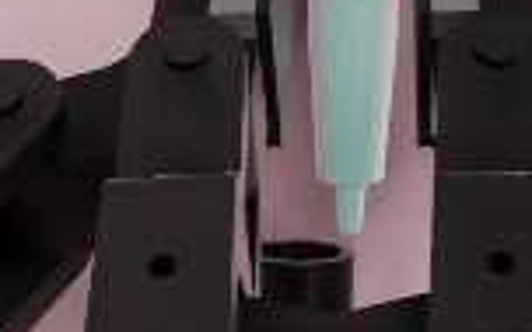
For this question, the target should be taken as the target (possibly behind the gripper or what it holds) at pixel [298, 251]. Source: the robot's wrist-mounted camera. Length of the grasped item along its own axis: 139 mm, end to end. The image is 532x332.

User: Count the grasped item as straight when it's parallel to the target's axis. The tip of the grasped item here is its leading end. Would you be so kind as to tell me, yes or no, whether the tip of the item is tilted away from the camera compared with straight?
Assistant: Yes
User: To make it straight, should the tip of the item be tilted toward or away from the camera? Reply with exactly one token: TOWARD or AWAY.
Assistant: TOWARD
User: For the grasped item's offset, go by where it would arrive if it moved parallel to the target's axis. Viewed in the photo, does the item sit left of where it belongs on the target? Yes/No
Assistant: No
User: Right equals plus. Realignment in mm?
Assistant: -7 mm
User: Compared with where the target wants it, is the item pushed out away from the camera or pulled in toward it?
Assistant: Pulled in
